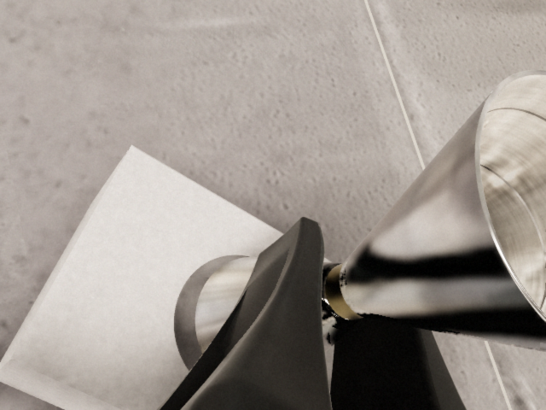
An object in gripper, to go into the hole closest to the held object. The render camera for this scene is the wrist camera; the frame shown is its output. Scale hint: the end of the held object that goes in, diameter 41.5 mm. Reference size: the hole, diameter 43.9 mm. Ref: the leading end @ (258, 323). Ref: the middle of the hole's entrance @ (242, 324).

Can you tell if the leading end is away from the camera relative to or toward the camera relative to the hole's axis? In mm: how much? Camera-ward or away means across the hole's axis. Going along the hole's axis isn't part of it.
Away, 4.4 mm
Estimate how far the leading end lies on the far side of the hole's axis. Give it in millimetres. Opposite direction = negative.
4.4
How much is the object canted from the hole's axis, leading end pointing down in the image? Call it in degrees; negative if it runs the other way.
0
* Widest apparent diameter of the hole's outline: 146 px
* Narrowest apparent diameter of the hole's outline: 129 px
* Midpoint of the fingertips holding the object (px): (337, 258)
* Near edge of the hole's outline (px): (177, 347)
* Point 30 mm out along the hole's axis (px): (290, 307)
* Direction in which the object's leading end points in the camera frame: [-0.47, 0.32, 0.83]
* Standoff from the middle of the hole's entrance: 1.9 mm
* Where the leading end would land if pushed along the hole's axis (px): (255, 324)
